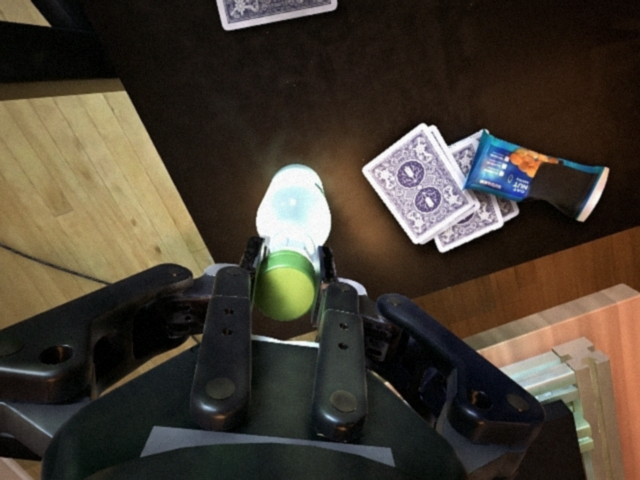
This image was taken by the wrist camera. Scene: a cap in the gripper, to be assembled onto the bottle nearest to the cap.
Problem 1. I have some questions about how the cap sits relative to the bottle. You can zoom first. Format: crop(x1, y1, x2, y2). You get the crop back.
crop(220, 210, 320, 310)
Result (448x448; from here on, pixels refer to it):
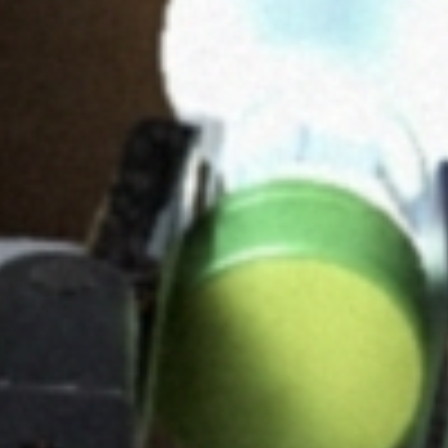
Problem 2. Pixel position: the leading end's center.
(296, 300)
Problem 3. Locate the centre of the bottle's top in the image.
(315, 256)
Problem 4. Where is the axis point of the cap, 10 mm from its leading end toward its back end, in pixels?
(292, 347)
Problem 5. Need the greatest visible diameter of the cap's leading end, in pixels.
267
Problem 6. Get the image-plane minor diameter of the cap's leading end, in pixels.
238
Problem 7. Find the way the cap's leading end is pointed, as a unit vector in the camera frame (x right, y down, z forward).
[-0.05, -0.35, 0.93]
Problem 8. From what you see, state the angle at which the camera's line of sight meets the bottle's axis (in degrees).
26
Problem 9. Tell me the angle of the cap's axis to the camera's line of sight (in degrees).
27
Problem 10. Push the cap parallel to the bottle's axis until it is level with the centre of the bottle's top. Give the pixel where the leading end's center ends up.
(299, 269)
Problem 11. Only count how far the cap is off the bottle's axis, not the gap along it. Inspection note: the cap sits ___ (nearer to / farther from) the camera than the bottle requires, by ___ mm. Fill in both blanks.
Farther from, 2 mm
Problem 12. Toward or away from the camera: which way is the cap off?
Away from the camera
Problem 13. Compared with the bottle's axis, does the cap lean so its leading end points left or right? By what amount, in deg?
0°
